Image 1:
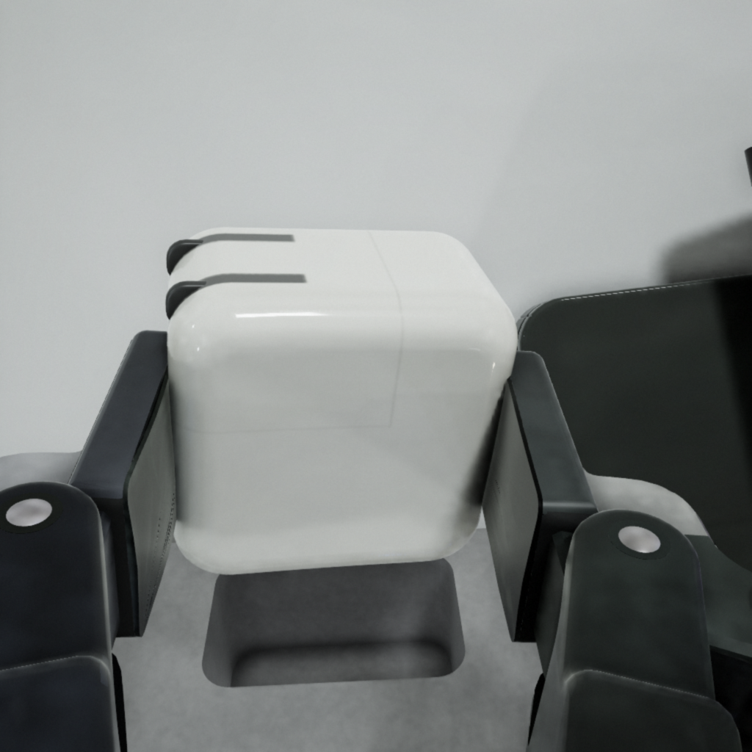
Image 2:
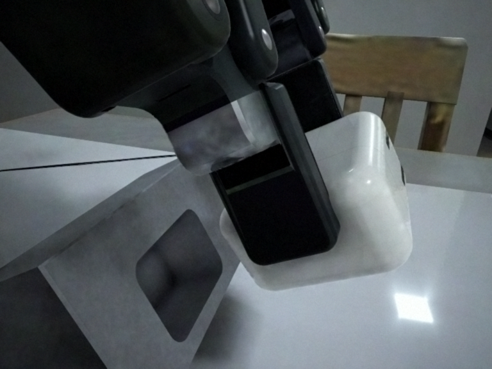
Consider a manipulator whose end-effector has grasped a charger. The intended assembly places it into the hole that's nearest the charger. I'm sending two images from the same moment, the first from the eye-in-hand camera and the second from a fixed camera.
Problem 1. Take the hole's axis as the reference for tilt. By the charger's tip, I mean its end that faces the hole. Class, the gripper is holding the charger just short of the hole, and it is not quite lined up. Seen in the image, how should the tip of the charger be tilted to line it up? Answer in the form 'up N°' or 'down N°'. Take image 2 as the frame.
down 3°
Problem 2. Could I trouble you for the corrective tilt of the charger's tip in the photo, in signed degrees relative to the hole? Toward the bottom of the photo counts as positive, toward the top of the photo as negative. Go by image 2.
+3°
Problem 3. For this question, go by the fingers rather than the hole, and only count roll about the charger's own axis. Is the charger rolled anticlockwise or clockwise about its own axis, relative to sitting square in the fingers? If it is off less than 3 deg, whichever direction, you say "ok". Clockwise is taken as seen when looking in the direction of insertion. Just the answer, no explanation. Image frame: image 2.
Anticlockwise
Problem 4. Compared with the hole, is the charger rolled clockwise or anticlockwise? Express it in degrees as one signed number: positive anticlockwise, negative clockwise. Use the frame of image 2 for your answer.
9
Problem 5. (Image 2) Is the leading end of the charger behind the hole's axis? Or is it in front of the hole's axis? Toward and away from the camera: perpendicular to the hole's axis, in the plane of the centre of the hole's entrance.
In front
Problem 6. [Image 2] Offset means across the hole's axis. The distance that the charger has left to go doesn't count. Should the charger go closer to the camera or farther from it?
Farther
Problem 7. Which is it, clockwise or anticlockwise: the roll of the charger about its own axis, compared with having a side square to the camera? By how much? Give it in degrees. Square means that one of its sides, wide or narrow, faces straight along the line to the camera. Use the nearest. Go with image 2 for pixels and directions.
30 deg anticlockwise
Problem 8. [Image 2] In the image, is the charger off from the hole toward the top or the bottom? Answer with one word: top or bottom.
top
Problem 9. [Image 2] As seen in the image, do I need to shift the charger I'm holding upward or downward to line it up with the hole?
downward
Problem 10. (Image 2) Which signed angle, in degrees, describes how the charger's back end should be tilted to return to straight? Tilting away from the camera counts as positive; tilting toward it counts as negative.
+7°
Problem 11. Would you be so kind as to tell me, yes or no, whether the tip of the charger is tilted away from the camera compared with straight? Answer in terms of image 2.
Yes
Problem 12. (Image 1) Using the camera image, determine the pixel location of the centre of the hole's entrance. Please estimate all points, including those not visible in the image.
(334, 614)
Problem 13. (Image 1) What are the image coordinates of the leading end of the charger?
(319, 517)
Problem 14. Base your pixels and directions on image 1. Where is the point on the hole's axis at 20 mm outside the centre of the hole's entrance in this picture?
(327, 535)
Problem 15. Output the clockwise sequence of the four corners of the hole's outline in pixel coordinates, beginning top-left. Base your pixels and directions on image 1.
(219, 561), (450, 550), (469, 675), (197, 689)
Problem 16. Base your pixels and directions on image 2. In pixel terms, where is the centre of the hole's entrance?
(186, 267)
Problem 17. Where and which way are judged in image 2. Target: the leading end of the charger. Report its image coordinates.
(253, 218)
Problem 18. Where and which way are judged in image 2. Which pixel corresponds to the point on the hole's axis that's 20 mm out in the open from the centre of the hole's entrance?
(233, 252)
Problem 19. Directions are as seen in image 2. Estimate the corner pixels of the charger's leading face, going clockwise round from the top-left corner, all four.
(251, 157), (283, 212), (256, 291), (211, 226)
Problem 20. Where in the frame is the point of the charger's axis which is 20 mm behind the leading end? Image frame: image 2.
(309, 201)
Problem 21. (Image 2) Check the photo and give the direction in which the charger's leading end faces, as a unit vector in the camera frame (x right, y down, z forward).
[-0.82, 0.29, 0.49]
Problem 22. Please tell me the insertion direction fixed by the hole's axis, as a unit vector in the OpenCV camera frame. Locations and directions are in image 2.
[-0.86, 0.34, 0.37]
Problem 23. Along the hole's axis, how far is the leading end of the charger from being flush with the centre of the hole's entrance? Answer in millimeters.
32.2 mm
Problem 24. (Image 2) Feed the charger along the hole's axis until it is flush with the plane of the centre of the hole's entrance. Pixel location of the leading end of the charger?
(174, 246)
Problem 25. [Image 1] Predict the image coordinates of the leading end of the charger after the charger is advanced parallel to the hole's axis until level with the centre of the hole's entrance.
(331, 653)
